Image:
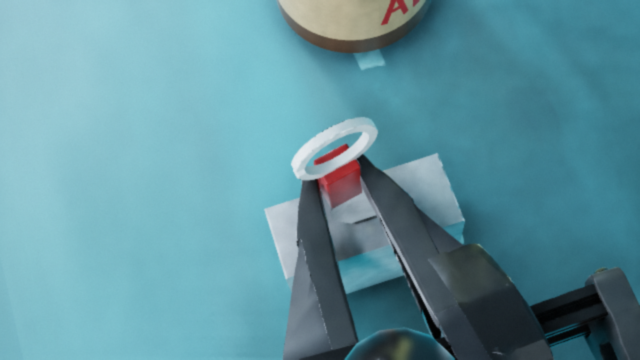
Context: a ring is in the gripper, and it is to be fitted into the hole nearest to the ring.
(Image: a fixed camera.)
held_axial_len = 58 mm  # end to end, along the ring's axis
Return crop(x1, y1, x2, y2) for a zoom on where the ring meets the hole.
crop(240, 60, 460, 280)
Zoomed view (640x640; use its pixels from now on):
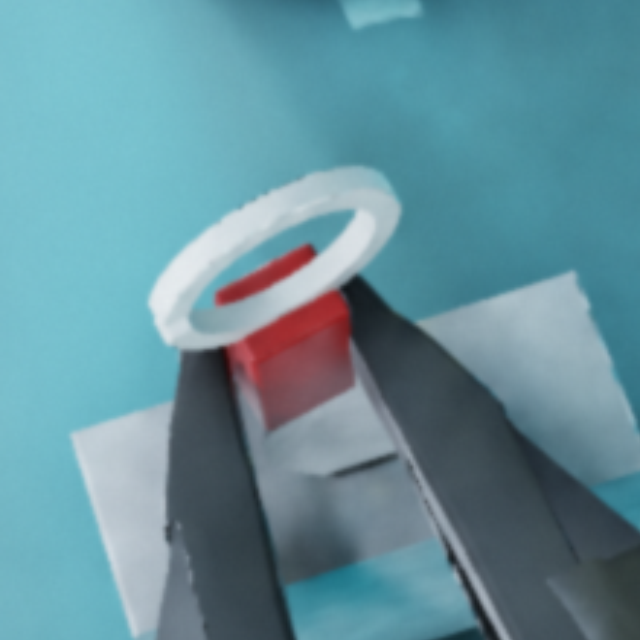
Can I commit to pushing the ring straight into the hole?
Not yet. Shift the ring 0.0094 m right and 0.0063 m to the near side. Then push it straight in.
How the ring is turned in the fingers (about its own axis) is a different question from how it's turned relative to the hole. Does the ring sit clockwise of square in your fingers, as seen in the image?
No
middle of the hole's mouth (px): (371, 420)
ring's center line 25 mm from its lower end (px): (283, 310)
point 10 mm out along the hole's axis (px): (369, 395)
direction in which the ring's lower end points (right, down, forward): [0.07, 0.33, 0.94]
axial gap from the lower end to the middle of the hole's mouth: 0.0028 m
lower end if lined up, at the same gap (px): (371, 413)
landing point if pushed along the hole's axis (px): (295, 383)
